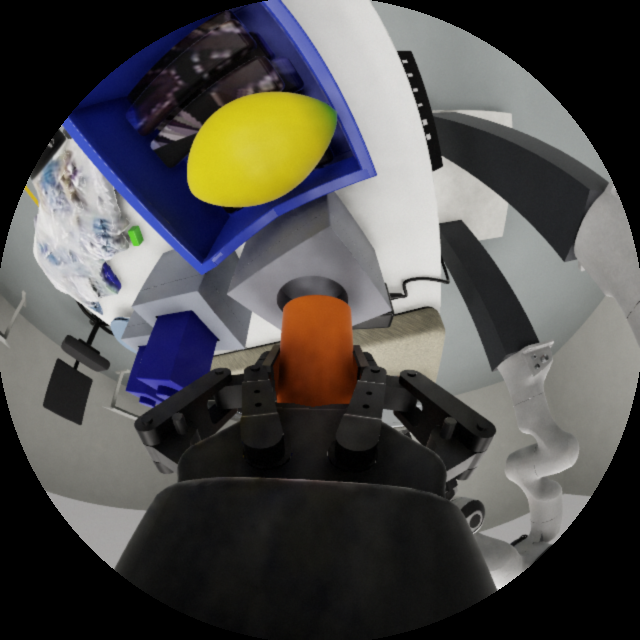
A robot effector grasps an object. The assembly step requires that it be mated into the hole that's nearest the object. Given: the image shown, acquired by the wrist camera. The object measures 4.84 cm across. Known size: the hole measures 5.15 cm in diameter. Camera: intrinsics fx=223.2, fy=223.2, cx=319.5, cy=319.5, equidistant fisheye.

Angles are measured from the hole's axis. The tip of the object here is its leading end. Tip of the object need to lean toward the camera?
No
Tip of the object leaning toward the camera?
Yes
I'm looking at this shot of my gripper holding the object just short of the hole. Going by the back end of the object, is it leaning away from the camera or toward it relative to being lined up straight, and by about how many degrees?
Away from the camera, 10°
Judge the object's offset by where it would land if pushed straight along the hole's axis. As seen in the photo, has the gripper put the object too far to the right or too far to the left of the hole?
It has put it too far to the right.
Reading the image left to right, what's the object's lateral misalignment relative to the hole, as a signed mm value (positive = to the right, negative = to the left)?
+3.5 mm
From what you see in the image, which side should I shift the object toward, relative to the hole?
The left
